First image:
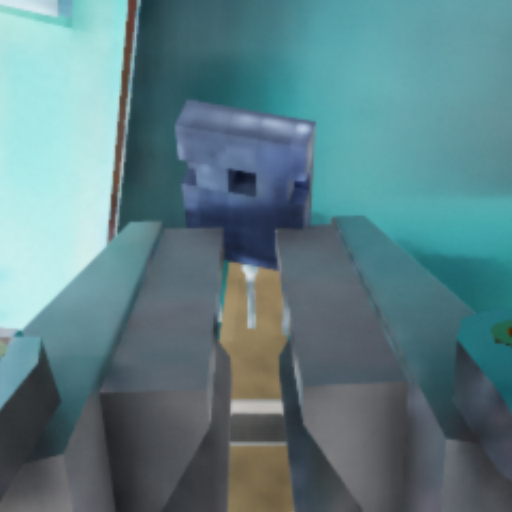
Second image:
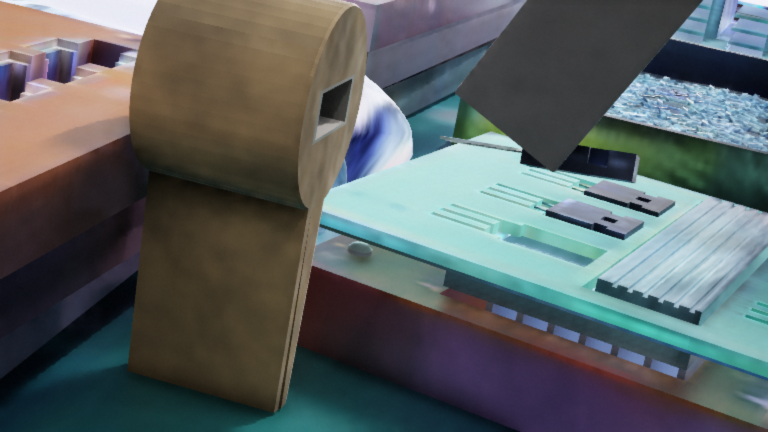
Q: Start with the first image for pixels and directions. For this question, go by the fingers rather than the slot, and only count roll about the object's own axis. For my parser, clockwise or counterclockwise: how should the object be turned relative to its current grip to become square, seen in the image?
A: counterclockwise

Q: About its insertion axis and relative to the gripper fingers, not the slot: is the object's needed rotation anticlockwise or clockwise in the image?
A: anticlockwise

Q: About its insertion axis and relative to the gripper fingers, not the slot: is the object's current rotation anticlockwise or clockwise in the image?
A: clockwise

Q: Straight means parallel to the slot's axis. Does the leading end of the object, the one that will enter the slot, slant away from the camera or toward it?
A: away

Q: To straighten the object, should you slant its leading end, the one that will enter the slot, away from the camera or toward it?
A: toward

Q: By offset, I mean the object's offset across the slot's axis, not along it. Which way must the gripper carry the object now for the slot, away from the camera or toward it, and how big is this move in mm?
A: Toward the camera, 0.7 mm.

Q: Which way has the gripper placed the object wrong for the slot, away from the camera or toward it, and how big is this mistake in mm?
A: Away from the camera, 0.7 mm.

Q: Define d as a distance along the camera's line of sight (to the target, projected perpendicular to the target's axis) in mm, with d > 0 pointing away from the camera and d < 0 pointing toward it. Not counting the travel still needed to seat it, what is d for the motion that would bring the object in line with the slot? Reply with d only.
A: -0.7

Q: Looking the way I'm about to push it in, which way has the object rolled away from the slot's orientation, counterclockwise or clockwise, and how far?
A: Clockwise, 14°.
